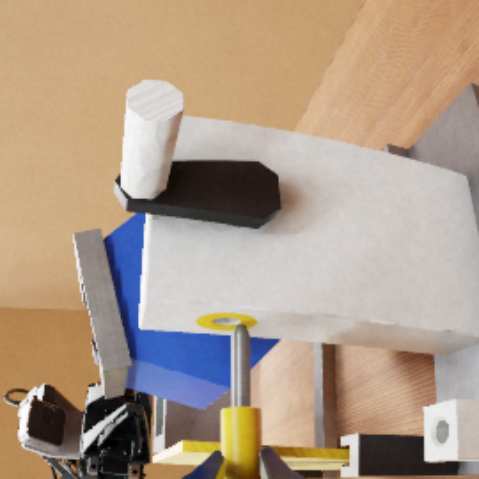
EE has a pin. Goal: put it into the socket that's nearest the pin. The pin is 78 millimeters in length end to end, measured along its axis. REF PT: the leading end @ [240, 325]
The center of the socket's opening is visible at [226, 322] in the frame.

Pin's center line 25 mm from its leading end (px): [241, 382]
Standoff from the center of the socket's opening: 0.8 mm
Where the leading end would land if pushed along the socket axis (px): [240, 323]
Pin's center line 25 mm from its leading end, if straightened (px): [240, 383]
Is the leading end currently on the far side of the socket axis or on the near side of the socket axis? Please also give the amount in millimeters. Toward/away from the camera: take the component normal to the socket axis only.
Hard to tell from this view: somewhere between 6.0 mm to the near side and 5.0 mm to the far side. I'd look again from closer, or from another side.
